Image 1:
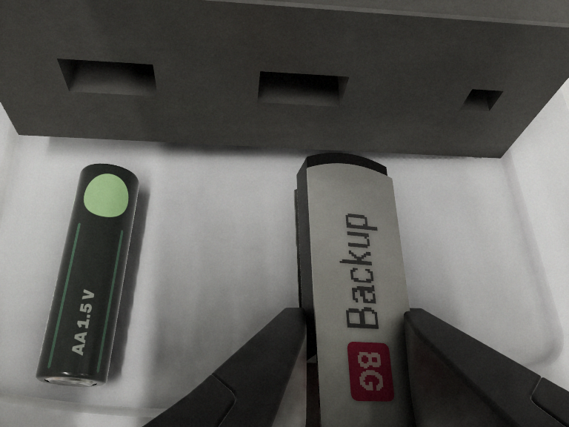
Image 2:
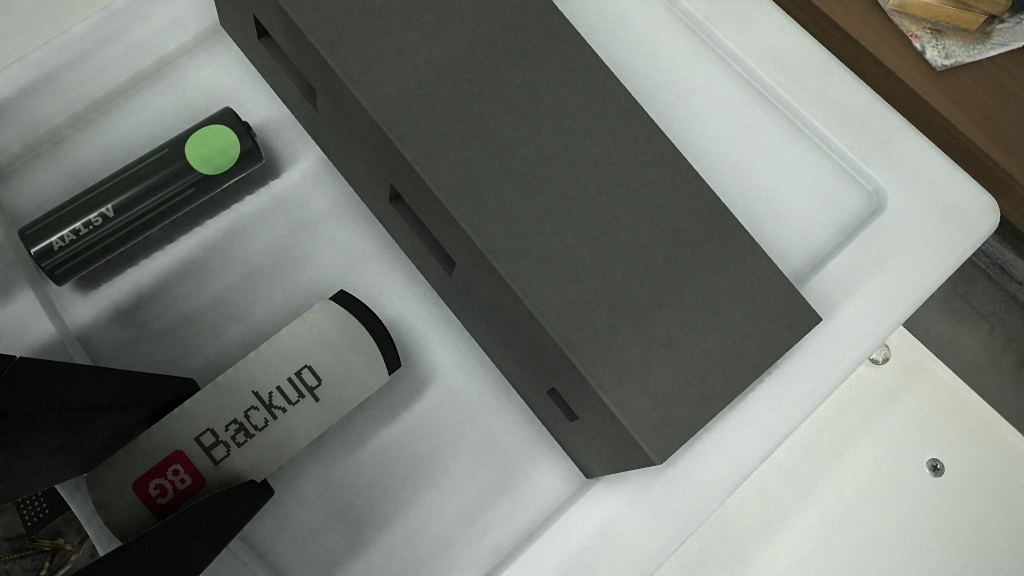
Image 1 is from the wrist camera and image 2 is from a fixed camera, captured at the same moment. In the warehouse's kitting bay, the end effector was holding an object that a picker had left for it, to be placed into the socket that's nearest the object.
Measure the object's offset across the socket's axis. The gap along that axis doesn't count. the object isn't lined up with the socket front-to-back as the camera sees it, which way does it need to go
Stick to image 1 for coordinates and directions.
forward, toward the camera
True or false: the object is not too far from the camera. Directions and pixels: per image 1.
False
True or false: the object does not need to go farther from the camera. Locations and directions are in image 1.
True
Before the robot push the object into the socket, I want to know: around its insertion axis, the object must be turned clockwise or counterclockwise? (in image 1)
Counterclockwise
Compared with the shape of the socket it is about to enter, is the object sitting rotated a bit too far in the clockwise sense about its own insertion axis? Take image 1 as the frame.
Yes
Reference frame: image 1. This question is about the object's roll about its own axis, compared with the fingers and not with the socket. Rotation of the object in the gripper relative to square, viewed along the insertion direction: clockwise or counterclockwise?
Clockwise
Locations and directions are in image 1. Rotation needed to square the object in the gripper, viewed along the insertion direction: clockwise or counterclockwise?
Counterclockwise
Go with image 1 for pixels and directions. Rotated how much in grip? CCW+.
-17°
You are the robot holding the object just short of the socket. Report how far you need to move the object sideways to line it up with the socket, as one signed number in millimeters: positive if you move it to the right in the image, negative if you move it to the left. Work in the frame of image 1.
-7.6 mm
